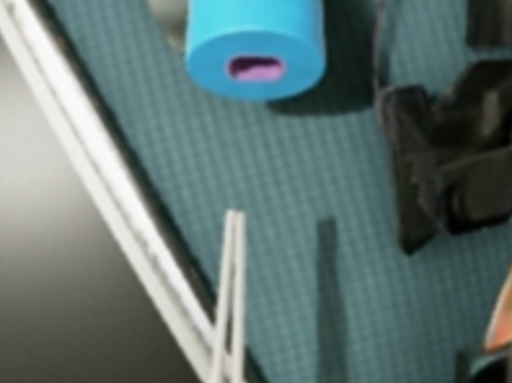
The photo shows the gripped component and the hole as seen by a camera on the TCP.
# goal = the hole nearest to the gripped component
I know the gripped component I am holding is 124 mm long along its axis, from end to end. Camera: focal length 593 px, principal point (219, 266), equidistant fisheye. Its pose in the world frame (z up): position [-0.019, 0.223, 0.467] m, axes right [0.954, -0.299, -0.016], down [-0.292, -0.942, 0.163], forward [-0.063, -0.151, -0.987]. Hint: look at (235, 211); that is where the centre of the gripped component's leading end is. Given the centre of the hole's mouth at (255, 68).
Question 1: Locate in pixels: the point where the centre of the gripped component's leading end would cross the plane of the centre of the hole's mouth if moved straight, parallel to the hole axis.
(238, 76)
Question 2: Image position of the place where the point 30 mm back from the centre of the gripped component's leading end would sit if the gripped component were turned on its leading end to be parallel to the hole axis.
(232, 370)
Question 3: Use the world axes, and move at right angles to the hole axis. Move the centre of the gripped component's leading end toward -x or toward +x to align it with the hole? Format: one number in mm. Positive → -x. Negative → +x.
-4
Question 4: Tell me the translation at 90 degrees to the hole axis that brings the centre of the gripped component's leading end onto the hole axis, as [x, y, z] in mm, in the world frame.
[3.5, 0.1, 3.2]
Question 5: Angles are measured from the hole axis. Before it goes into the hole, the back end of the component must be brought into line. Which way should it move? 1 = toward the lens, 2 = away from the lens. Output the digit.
1
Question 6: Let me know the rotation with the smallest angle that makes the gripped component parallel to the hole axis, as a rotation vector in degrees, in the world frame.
[-7, 3, 1]
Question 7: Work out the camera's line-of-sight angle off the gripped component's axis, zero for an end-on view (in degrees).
80 deg
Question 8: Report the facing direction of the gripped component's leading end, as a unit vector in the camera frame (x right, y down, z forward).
[0.05, -1.00, 0.08]
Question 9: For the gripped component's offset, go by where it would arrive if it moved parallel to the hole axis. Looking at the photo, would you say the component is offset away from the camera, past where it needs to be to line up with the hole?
Yes
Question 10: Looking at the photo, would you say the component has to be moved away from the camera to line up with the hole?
No
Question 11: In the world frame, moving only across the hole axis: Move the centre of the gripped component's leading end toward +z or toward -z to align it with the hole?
+z
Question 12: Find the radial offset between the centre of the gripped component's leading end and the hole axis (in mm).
5 mm
